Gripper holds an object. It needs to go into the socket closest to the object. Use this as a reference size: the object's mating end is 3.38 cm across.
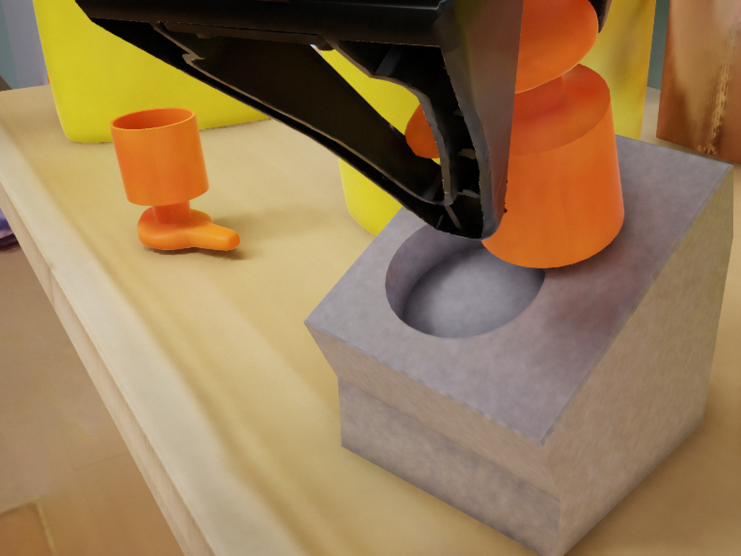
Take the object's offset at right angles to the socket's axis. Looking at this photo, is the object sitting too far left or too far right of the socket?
It's sitting too far right.
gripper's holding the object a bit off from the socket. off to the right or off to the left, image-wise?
to the right
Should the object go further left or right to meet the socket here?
left
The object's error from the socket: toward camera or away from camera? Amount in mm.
Away from camera, 6.8 mm.
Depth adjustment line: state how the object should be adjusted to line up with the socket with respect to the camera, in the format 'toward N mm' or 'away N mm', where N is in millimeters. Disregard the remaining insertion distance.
toward 6.8 mm
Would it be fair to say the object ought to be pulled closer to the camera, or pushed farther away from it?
pulled
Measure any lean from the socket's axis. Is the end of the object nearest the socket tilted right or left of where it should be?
left
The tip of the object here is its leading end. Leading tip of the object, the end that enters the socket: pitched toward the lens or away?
Toward the lens
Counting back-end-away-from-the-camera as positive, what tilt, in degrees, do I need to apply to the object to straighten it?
-4.5 degrees
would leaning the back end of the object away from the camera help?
no
